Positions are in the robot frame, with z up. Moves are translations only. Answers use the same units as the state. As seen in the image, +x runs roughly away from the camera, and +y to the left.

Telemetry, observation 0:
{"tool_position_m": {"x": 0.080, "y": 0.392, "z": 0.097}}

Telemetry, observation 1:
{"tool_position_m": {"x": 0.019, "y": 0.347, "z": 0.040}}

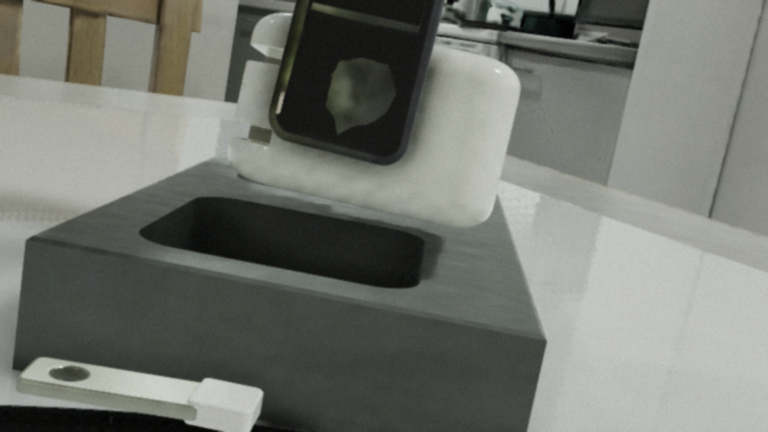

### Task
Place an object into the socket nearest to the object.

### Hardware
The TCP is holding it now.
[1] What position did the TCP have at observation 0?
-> {"x": 0.080, "y": 0.392, "z": 0.097}
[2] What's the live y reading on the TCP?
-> 0.347 m
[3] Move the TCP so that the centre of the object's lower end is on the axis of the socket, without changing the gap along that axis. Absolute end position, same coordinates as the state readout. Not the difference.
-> {"x": 0.015, "y": 0.358, "z": 0.040}
